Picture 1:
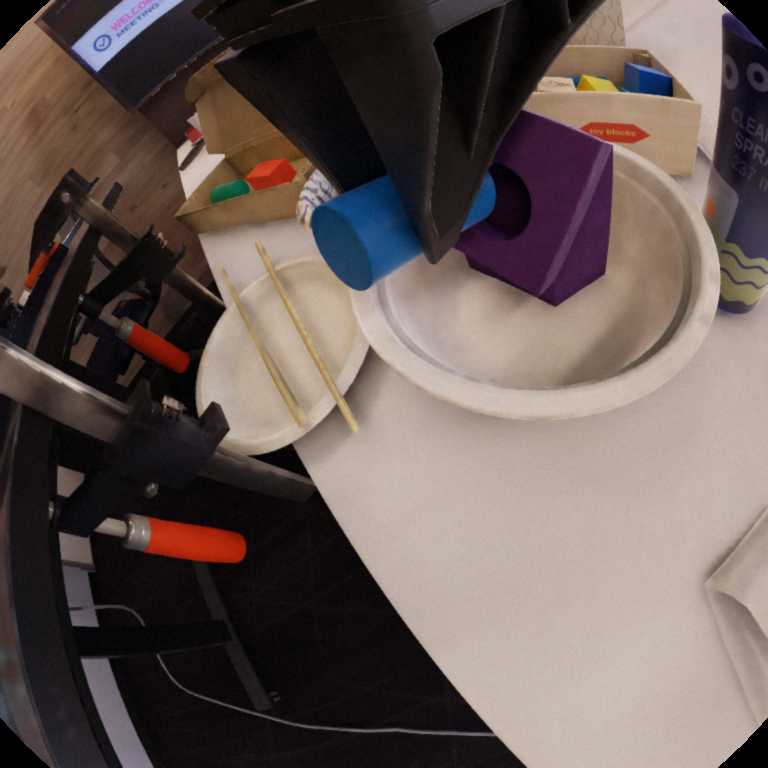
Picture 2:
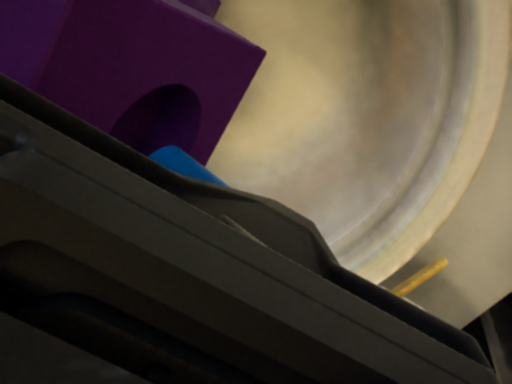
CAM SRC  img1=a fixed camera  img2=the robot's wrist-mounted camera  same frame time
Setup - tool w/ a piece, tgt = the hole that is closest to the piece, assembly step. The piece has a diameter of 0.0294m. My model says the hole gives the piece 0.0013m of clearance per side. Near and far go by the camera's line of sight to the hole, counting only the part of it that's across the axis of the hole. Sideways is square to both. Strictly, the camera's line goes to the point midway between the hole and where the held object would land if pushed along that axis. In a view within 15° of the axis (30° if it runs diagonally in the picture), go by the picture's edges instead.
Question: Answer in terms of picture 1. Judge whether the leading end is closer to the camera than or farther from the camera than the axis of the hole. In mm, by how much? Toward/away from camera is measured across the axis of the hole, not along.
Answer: farther, 7.0 mm

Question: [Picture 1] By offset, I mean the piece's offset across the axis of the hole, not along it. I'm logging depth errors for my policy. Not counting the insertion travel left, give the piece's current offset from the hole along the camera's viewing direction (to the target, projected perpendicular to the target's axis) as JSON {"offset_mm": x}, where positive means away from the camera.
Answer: {"offset_mm": 7.0}

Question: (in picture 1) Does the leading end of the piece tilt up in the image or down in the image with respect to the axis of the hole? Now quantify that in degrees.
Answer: up, 7°

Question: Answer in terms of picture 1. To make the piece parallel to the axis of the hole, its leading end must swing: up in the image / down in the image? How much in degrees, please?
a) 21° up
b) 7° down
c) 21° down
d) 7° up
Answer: b

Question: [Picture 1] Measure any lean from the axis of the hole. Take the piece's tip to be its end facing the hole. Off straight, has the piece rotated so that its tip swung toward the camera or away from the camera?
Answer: Toward the camera
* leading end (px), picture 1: (464, 186)
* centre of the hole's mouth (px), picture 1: (492, 202)
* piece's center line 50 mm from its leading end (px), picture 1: (362, 236)
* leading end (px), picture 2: (138, 196)
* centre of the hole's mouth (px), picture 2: (152, 145)
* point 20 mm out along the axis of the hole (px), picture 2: (213, 192)
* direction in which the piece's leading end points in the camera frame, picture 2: [-0.79, -0.60, 0.17]
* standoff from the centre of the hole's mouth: 5.0 mm
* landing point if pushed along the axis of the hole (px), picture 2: (123, 184)
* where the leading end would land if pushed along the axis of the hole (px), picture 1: (470, 185)

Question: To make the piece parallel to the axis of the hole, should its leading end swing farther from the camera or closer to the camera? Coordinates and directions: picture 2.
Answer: farther

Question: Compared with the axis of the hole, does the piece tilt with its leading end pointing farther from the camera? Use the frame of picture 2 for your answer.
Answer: no
